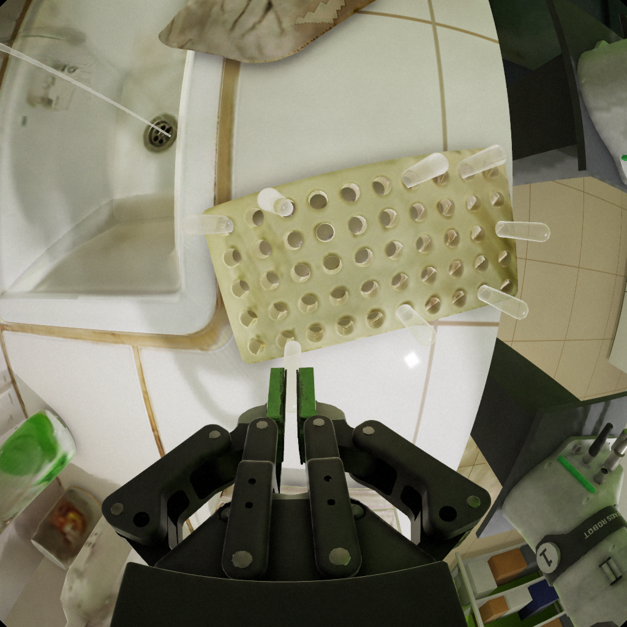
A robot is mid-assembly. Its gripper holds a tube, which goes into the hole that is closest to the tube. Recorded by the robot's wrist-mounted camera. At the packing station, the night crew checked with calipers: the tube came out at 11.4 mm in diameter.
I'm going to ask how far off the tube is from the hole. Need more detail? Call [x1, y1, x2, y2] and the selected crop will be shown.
[250, 320, 350, 420]
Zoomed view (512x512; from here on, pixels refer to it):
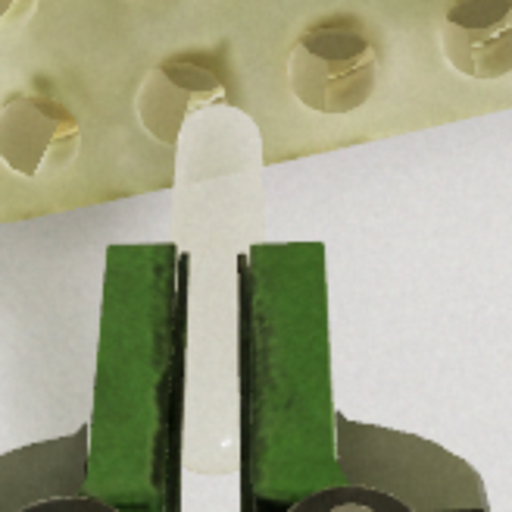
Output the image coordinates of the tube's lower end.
[219, 142]
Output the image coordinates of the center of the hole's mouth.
[182, 105]
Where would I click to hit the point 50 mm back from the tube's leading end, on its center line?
[215, 331]
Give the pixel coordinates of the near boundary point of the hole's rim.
[192, 63]
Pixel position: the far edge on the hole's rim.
[171, 145]
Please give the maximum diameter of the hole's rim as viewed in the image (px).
91 px
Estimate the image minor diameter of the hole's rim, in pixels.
83 px
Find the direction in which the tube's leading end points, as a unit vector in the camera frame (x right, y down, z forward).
[-0.05, -0.29, 0.96]
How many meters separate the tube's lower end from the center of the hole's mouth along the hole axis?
0.0034 m
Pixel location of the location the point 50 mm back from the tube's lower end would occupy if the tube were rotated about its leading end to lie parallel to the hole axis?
[178, 327]
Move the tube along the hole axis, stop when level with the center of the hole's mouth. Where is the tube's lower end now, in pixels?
[221, 132]
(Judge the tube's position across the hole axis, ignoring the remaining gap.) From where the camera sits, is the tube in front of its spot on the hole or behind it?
behind
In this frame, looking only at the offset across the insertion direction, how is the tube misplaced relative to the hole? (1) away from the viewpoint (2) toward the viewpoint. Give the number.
1
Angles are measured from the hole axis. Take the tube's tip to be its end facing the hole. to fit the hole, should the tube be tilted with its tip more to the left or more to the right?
right
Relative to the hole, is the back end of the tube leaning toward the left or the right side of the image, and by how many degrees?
Toward the right side, 4 degrees
